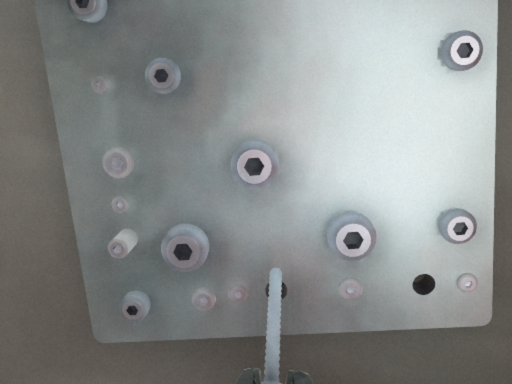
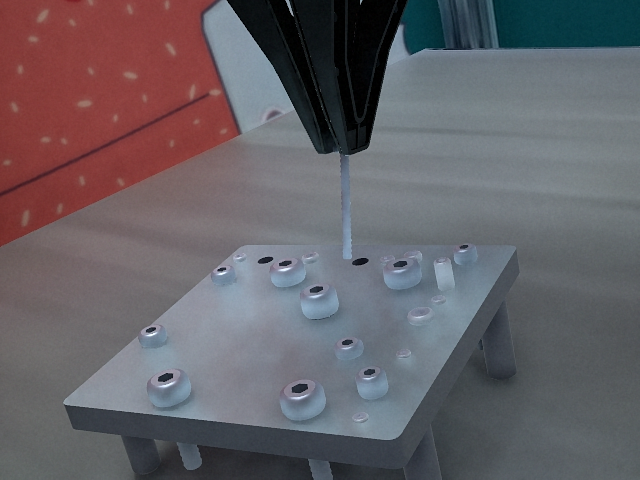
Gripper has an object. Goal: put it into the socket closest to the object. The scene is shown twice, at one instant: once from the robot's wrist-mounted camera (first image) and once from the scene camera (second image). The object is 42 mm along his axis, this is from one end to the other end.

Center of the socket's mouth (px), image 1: (276, 290)
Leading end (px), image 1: (275, 271)
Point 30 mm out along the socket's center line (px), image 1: (275, 347)
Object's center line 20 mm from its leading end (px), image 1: (273, 328)
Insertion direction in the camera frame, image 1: [0.05, -0.22, 0.97]
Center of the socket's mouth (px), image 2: (360, 261)
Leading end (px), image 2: (347, 258)
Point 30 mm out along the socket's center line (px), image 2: (343, 184)
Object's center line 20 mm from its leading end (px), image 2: (345, 201)
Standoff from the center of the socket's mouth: 5 mm
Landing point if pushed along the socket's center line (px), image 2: (350, 271)
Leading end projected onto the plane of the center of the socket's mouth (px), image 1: (276, 264)
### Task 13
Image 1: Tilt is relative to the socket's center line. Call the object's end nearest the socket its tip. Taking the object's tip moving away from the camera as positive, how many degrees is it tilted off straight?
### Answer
-18°
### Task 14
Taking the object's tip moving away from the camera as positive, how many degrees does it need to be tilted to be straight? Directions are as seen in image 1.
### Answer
18°
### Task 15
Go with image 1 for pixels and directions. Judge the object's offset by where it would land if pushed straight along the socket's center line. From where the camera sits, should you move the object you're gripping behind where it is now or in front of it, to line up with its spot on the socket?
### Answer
Behind
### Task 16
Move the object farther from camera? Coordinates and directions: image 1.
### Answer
Yes
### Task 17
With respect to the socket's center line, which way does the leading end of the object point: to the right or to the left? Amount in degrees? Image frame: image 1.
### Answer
1 deg right
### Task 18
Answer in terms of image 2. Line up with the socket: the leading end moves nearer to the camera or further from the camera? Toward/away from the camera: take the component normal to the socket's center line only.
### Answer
Further
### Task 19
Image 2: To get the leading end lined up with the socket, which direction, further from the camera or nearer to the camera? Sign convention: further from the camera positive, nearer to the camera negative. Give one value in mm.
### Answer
6
